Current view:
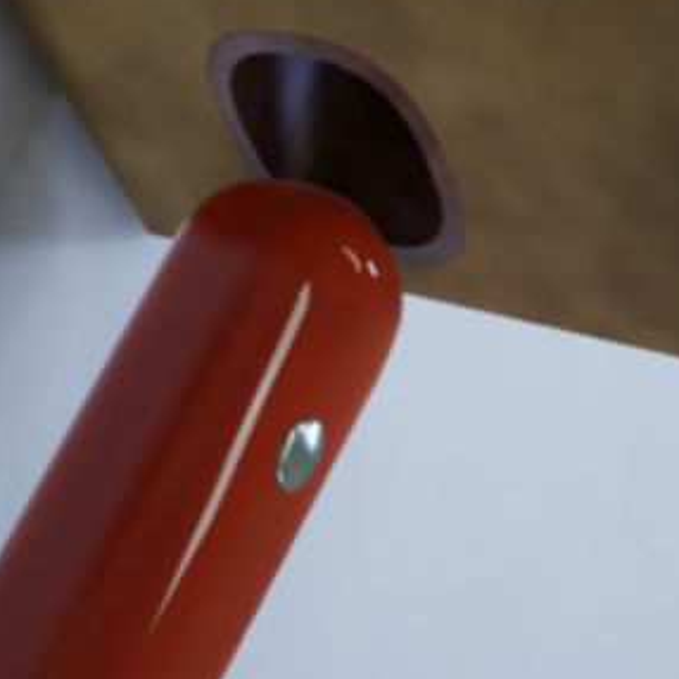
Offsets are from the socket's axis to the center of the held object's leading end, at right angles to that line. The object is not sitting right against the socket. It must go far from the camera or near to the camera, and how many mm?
Near to the camera, by 3 mm.
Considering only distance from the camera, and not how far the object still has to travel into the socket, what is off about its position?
It is too far from the camera
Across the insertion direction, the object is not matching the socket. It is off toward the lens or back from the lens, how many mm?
Back from the lens, 3 mm.
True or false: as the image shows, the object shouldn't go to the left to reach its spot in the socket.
False
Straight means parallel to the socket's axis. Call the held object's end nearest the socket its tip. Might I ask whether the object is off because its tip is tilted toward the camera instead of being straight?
Yes
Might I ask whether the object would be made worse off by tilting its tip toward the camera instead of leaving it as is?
Yes
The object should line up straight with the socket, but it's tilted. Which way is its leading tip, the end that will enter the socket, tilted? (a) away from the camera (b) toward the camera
b
